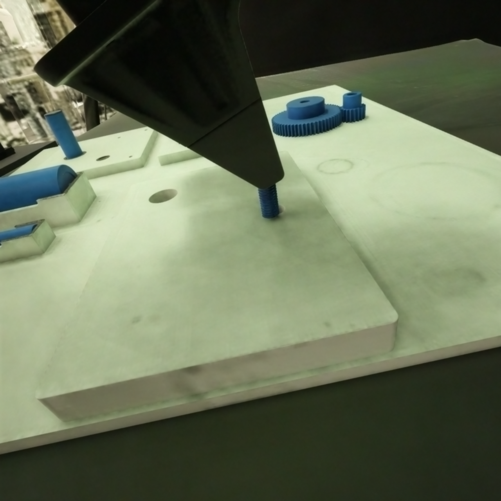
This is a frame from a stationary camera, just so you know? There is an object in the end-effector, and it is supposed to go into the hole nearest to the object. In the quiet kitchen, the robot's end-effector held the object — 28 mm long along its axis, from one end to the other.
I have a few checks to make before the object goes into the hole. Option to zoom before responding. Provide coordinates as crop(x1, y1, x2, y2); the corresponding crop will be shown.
crop(210, 160, 310, 260)
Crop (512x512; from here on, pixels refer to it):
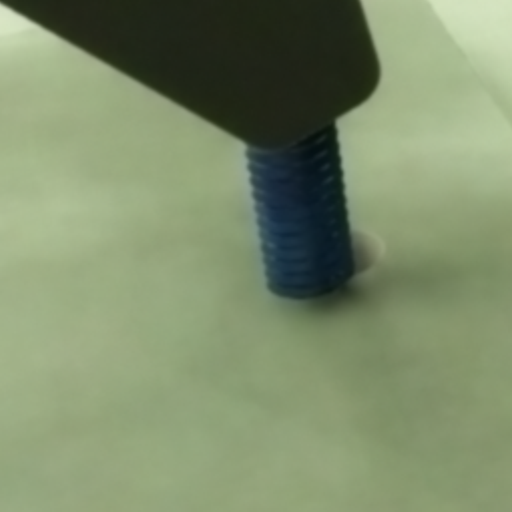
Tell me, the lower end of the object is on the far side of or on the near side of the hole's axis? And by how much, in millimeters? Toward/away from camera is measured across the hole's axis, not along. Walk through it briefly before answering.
Lower end at (310, 276), hole at (334, 253)
Gap along the axis ≈ 1.5 mm
Pushed straight in, it lands at (313, 290)
Its miss has a component of 33.5 px to the near side
Scale that way ≈ 5.56 px/mm
Offset = 33.5 / 5.56 = 6.0 mm
So: Near side, 6.0 mm
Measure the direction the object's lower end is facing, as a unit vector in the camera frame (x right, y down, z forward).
[0.16, 0.80, 0.58]
